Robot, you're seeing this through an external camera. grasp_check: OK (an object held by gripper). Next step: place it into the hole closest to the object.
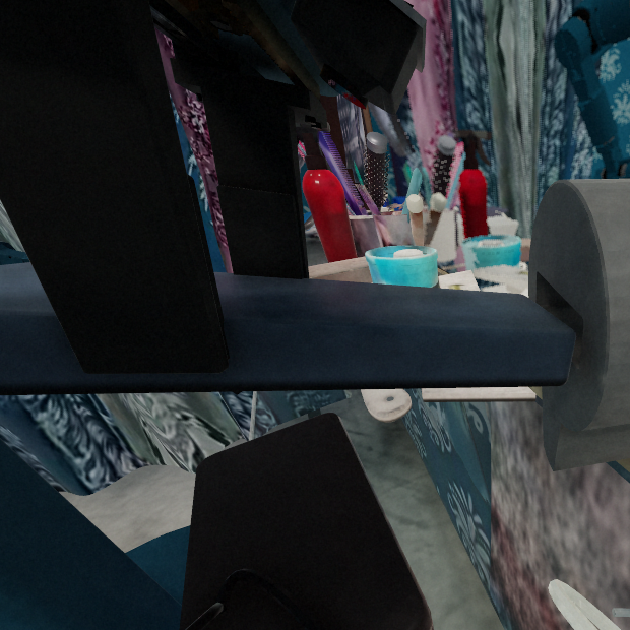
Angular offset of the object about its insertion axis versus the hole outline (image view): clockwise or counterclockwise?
counterclockwise

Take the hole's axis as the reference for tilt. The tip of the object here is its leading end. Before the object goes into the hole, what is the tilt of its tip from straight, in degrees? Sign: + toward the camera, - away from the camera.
-6.5°

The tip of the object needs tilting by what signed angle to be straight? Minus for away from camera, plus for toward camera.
+6.5°

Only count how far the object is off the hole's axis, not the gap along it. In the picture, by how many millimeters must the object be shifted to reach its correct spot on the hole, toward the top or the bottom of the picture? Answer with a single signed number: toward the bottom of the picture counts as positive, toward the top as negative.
-7.8 mm

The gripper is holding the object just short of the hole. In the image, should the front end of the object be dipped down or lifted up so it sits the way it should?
up

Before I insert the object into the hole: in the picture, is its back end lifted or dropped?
Lifted

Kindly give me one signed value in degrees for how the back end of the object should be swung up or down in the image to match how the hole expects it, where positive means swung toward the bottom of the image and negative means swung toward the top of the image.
+7.3°

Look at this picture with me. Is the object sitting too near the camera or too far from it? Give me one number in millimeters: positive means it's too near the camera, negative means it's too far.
+8.0 mm

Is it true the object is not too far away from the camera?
Yes

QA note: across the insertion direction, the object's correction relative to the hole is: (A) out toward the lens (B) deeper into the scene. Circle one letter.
B
